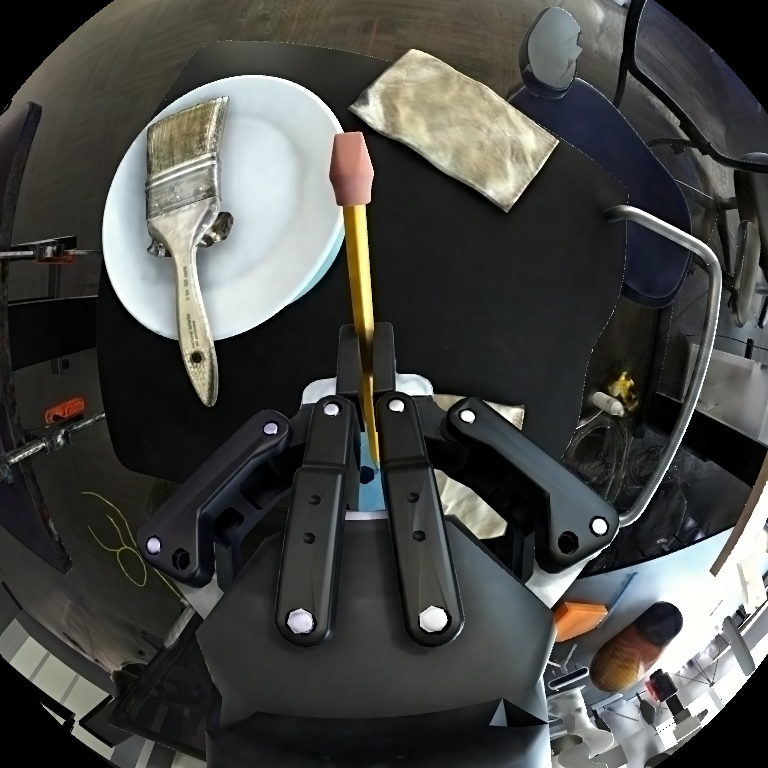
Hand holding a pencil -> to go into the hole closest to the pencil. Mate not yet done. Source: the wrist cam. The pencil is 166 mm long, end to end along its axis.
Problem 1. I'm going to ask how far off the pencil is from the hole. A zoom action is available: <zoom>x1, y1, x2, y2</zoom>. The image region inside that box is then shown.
<zoom>340, 420, 440, 520</zoom>
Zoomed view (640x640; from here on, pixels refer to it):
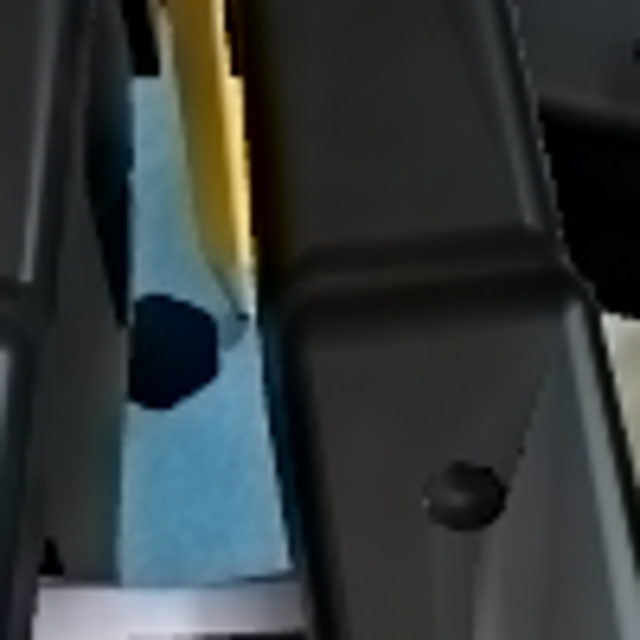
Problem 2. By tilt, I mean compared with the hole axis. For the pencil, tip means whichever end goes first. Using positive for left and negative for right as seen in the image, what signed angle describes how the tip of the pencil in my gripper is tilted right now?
2°
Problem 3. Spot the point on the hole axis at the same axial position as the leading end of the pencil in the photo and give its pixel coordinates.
[156, 349]
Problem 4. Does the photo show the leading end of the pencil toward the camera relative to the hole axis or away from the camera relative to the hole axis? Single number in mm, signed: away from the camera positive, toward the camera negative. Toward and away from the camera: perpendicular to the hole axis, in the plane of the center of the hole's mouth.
1
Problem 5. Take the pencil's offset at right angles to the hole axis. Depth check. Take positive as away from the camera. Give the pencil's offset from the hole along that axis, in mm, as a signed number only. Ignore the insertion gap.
+1
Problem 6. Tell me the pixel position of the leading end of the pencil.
[246, 320]
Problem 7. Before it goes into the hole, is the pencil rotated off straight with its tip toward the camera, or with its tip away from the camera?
It's rotated with its tip toward the camera.
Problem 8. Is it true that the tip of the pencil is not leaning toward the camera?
No
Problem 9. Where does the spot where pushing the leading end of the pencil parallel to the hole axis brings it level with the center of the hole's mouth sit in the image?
[246, 322]
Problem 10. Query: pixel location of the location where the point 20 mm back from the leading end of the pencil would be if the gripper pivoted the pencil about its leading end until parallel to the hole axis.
[229, 215]
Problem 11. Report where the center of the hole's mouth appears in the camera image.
[157, 351]
